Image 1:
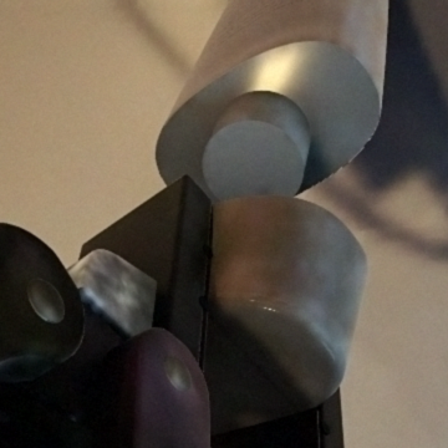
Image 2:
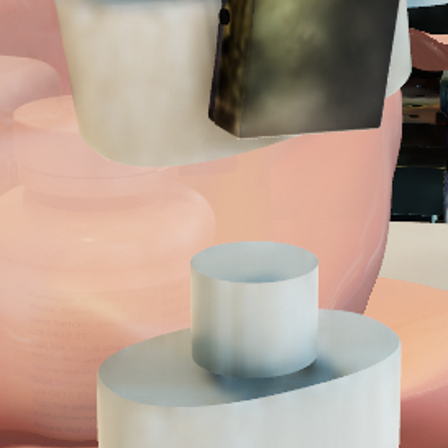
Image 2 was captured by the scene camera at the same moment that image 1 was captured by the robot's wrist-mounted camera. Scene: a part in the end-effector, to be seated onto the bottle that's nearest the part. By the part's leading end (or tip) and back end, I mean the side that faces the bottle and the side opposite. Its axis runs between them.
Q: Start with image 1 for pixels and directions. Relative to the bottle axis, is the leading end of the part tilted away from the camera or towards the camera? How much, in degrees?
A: 13° towards
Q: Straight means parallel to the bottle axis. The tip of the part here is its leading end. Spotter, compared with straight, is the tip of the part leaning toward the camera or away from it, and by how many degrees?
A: Toward the camera, 13°
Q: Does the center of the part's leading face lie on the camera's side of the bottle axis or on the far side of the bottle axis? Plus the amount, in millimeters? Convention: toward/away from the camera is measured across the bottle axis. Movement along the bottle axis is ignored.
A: 6.5 mm to the far side
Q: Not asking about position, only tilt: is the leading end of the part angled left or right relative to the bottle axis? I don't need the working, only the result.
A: Right
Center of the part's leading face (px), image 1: (230, 278)
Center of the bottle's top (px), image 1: (252, 168)
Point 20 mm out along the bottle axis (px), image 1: (235, 224)
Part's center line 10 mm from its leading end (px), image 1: (214, 324)
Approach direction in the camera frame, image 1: [0.20, -0.56, 0.80]
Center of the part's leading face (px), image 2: (251, 97)
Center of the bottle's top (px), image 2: (254, 261)
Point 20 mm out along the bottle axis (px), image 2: (255, 124)
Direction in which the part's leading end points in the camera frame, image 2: [0.04, 0.87, 0.49]
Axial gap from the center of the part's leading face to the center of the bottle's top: 25.3 mm
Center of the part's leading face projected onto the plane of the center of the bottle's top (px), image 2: (250, 277)
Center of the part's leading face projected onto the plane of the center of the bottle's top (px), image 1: (252, 202)
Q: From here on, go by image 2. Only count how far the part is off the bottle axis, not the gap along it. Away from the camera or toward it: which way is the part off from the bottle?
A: toward
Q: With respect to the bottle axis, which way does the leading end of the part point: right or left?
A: Right
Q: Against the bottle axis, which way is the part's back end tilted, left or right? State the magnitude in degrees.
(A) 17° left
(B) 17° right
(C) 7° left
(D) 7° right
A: C
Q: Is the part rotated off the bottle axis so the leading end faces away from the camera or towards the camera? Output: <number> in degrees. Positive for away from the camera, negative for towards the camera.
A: 12
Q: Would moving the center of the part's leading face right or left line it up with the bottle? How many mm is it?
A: 0.6 mm right
